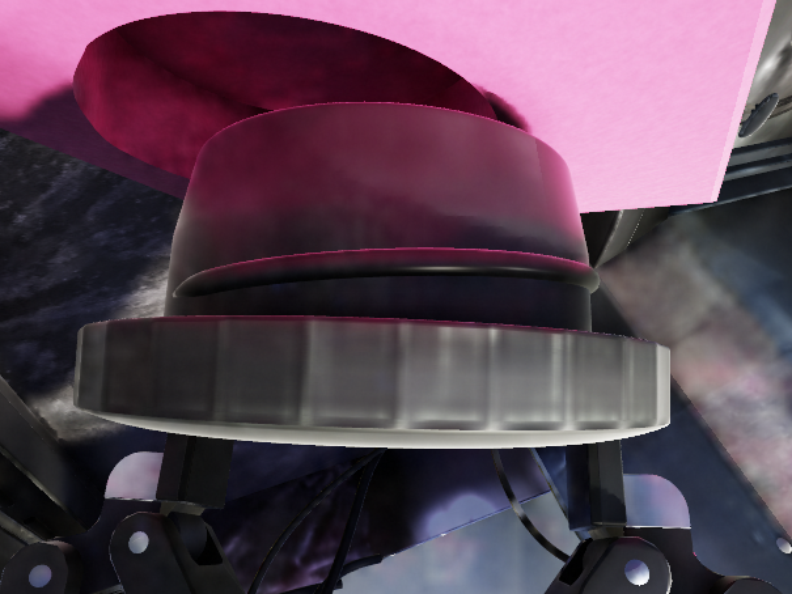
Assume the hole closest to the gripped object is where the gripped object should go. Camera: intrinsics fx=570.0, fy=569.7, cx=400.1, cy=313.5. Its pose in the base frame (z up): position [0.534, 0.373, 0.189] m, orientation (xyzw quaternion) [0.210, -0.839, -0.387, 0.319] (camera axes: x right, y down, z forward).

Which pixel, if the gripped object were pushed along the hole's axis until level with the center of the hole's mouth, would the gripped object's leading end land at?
(387, 140)
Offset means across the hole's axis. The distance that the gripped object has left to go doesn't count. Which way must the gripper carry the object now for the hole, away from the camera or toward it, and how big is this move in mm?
Away from the camera, 3.2 mm.
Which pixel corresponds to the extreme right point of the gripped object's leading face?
(556, 199)
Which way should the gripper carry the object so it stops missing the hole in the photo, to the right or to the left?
It should carry it to the left.
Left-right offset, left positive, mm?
-16.7 mm
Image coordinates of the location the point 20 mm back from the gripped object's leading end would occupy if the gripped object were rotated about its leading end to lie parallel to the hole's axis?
(380, 296)
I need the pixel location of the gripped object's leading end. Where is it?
(385, 186)
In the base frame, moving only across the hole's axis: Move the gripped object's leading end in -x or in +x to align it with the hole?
+x
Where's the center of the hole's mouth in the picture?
(295, 139)
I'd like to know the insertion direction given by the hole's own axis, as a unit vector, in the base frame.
[0.00, -0.57, -0.82]
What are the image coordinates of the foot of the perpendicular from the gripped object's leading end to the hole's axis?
(292, 184)
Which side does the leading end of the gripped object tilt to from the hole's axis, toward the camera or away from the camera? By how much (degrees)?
0.6° away
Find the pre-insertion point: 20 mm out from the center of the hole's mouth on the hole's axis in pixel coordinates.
(288, 246)
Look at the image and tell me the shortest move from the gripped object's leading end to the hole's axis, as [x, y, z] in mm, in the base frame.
[11.3, 10.5, -7.3]
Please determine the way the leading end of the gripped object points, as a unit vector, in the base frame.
[0.00, -0.57, -0.82]
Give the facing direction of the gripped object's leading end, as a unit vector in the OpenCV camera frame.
[0.03, -0.99, 0.12]
